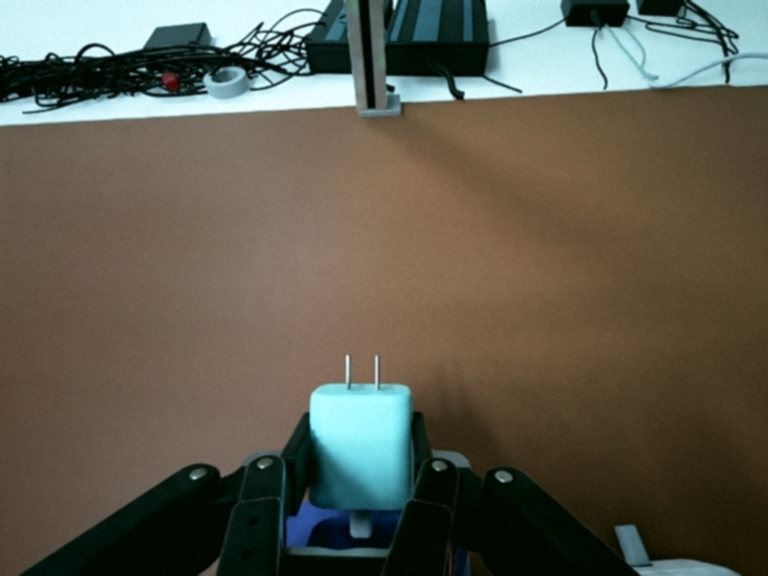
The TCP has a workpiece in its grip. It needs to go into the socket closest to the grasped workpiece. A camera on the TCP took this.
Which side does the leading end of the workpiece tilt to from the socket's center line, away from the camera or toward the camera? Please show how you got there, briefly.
If it were straight, the workpiece would be seen about 58° from end-on
It's seen about 61° from end-on
Its tail end leans 61 - 58 = 3° away from the camera, so its leading end points toward the camera
Final answer: toward

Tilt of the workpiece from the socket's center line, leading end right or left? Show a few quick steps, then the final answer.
Leading end at (361, 535)
50 mm back along its center line: (362, 412)
If it were straight, that would be at (354, 413)
The difference has a component of 8.8 px right
At about 2.34 px/mm, that's 8.8 / 2.34 = 3.8 mm
Its tail end leans asin(3.8 / 50) = 4° that way, so its leading end points left
Final answer: left

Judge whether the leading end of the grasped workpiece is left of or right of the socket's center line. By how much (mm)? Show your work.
Leading end at (361, 535), socket at (360, 537)
Gap along the axis ≈ 0.5 mm
Pushed straight in, it lands at (361, 537)
Its miss has a component of 0.5 px right
Scale that way ≈ 2.42 px/mm
Offset = 0.5 / 2.42 = 0.2 mm
Final answer: right, 0.2 mm

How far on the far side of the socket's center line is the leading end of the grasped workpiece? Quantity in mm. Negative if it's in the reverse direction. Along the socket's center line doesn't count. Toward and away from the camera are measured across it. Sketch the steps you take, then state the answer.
Leading end at (361, 535), socket at (360, 537)
Gap along the axis ≈ 0.5 mm
Pushed straight in, it lands at (361, 537)
Its miss has a component of 0.4 px away from the camera
Scale that way ≈ 1.56 px/mm
Offset = 0.4 / 1.56 = 0.3 mm
Final answer: 0.3

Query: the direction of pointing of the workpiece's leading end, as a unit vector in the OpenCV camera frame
[-0.01, 0.99, -0.11]
